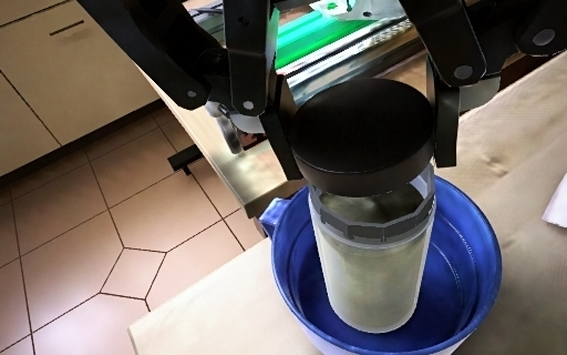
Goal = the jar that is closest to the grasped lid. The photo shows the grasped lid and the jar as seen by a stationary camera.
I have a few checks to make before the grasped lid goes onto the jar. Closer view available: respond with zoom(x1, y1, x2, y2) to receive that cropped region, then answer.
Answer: zoom(240, 40, 510, 310)
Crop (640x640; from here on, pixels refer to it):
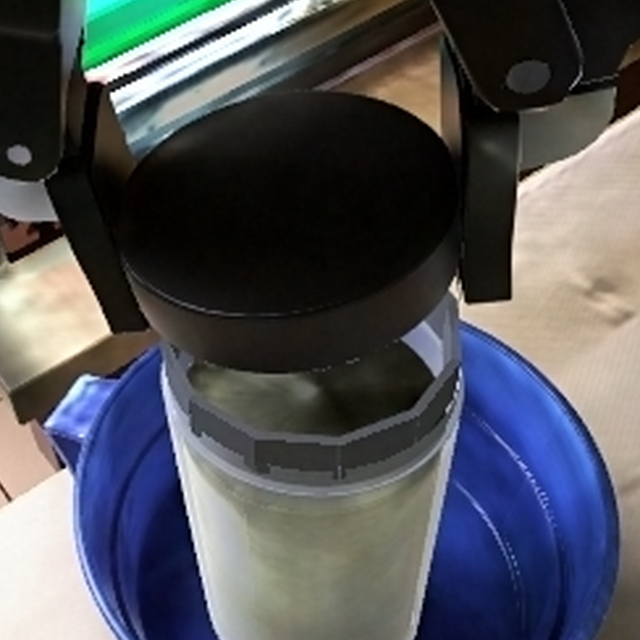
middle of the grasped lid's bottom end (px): x=288, y=250
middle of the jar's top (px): x=307, y=322
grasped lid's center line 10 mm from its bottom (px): x=279, y=205
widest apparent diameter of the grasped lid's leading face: 329 px
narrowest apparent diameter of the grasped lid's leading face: 228 px
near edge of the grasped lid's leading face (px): x=288, y=380
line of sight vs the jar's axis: 42°
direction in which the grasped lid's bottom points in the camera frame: [0.29, 0.63, 0.72]
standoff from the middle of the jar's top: 4.2 mm

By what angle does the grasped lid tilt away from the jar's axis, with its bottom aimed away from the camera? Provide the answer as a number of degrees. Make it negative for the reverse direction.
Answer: 2

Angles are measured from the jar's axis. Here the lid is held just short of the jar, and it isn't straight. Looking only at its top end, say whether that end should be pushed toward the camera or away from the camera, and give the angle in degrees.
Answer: Away from the camera, 2°

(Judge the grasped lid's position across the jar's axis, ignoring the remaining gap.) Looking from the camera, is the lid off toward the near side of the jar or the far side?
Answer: Far side

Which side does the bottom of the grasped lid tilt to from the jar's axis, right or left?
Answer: right

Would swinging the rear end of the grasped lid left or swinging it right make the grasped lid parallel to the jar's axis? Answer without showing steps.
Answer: right
